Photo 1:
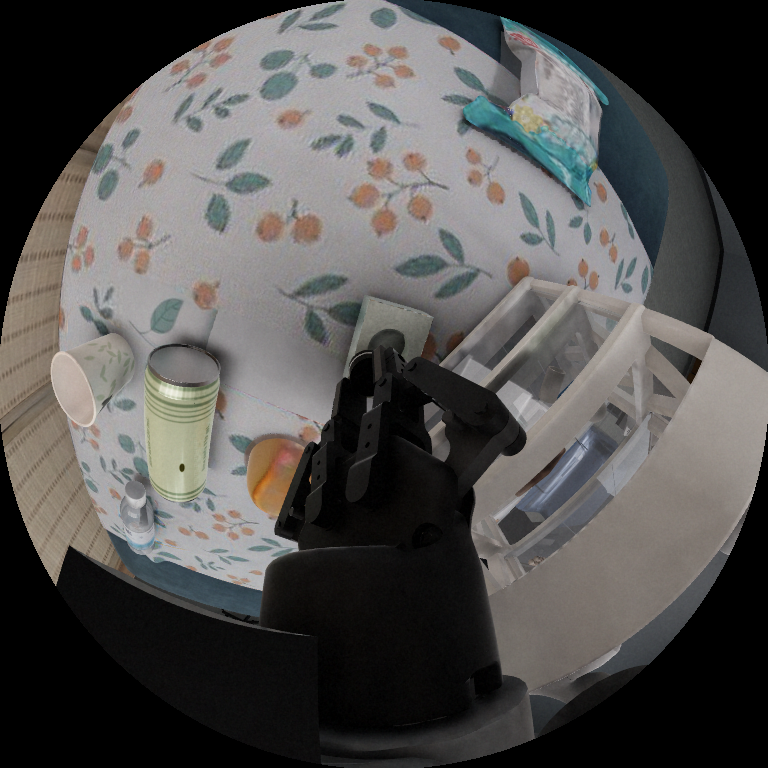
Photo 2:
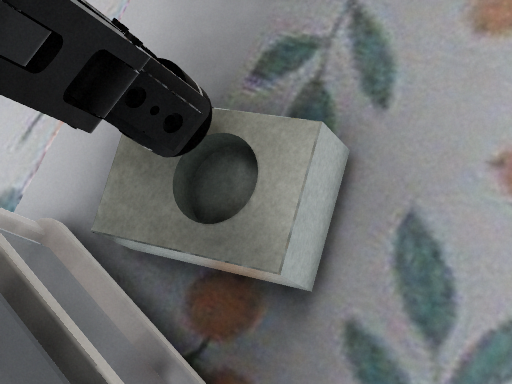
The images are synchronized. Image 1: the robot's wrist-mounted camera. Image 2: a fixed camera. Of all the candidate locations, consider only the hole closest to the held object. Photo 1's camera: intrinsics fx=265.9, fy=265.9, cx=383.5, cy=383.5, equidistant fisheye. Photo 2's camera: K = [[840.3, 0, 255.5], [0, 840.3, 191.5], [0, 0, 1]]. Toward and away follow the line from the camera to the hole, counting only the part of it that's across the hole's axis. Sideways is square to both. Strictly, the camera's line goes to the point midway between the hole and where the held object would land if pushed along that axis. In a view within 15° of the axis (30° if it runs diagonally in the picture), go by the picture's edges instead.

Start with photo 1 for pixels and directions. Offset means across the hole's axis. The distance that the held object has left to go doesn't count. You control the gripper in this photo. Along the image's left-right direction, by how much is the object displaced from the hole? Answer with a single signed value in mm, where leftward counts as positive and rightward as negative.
+20.0 mm
